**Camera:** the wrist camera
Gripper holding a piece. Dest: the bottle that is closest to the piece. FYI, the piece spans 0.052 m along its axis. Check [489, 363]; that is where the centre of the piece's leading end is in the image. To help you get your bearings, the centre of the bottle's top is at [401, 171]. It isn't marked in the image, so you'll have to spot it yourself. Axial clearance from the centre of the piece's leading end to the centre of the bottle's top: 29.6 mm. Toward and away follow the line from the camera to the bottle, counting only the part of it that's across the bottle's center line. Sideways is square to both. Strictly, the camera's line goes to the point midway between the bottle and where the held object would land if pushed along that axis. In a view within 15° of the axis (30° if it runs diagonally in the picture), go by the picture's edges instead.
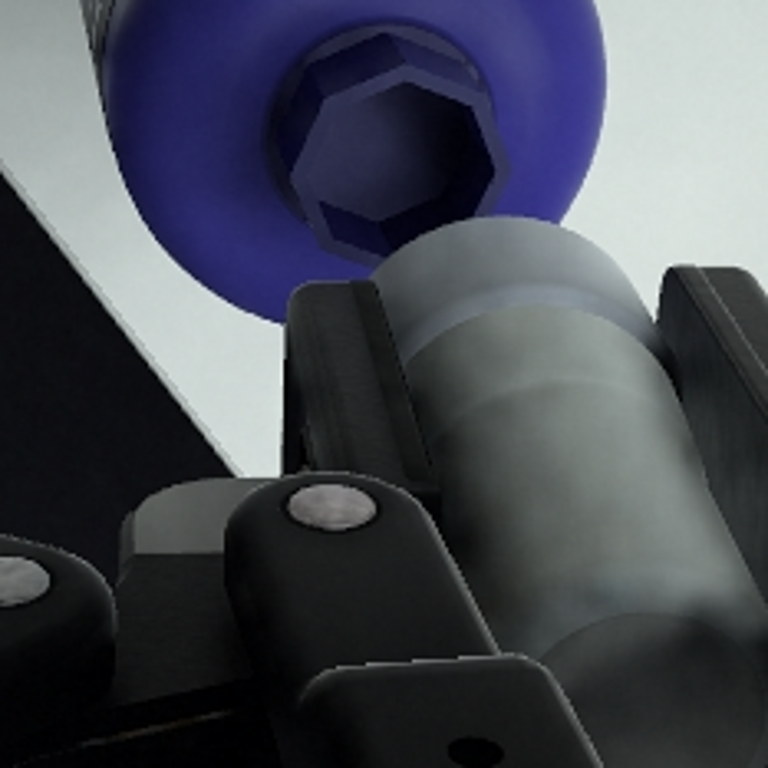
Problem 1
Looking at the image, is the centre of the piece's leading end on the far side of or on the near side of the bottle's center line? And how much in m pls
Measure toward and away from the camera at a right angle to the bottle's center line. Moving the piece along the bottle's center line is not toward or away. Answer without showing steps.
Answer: 0.006 m to the far side
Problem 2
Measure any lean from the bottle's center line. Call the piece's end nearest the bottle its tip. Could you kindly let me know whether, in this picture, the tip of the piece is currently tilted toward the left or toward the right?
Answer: The tip is tilted toward the right.
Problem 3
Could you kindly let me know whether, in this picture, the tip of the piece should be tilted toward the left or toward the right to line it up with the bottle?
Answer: The tip should be tilted toward the left.
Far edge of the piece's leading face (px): [557, 486]
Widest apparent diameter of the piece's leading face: 323 px
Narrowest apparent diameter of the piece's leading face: 286 px
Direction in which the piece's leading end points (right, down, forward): [-0.03, -0.42, 0.91]
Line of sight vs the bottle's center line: 21 degrees
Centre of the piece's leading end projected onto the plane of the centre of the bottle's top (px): [419, 233]
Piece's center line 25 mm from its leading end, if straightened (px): [567, 507]
